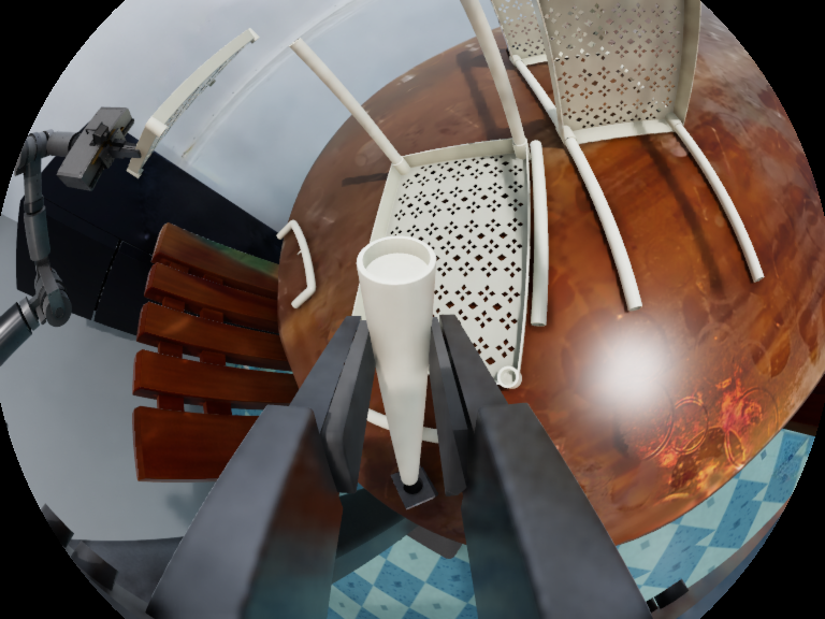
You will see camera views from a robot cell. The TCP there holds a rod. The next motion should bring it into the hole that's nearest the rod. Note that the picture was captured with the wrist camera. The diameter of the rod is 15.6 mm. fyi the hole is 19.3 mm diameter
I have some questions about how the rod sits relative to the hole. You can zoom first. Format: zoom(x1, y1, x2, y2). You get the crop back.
zoom(350, 400, 460, 510)
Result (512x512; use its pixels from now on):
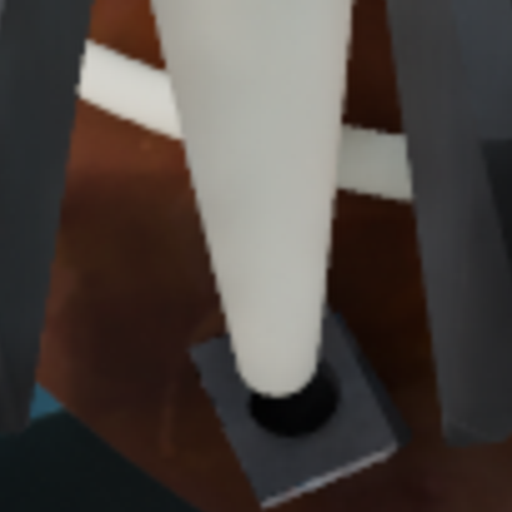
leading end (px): (277, 358)
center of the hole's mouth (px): (291, 392)
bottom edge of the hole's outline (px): (291, 437)
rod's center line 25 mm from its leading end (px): (275, 338)
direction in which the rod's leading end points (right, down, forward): [0.00, 0.67, 0.74]

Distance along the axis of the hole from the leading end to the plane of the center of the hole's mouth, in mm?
Hard to tell from nearly end-on: about 0 to 25 mm. A side view would help.
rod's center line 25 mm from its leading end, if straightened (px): (274, 339)
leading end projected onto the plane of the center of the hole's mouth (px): (277, 362)
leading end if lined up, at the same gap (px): (291, 388)

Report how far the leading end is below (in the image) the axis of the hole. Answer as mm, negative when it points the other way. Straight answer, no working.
-6

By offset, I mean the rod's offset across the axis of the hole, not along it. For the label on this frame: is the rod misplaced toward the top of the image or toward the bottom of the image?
Top
